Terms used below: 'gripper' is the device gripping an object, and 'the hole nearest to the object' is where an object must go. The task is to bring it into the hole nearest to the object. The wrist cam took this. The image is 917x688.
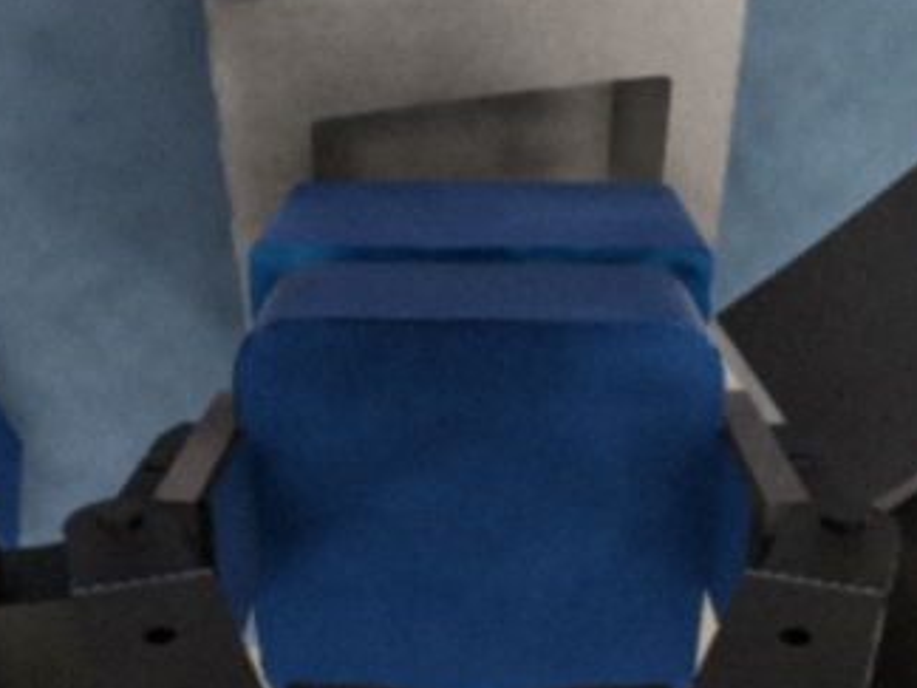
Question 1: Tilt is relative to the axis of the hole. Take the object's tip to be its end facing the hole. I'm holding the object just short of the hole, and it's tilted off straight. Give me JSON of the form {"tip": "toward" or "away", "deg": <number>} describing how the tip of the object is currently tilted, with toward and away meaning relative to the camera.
{"tip": "away", "deg": 23}
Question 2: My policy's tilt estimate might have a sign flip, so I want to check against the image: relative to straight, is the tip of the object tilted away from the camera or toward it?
The tip is tilted away from the camera.
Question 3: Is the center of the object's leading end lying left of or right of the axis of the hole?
left
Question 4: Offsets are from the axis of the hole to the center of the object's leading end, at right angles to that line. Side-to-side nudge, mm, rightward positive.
10.7 mm
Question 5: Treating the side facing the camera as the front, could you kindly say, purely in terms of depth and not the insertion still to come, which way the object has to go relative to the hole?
Toward the front
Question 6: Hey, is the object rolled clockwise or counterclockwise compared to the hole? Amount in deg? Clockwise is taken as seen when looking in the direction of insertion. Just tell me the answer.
clockwise, 3 degrees
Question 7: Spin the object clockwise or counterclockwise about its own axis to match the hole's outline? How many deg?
counterclockwise, 3 degrees
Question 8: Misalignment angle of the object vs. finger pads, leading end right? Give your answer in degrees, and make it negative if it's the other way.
0
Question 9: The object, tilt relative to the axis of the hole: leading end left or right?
right
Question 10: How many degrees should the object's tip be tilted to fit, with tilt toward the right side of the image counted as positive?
-8°
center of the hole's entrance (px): (496, 251)
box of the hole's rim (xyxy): [308, 73, 673, 411]
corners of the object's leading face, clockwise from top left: (290, 180), (675, 183), (653, 523), (308, 521)
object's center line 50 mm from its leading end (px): (480, 504)
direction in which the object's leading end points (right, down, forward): [-0.01, -0.29, 0.96]
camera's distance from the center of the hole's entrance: 21.2 cm
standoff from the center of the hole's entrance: 20.8 mm
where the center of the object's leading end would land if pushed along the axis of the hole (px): (451, 293)
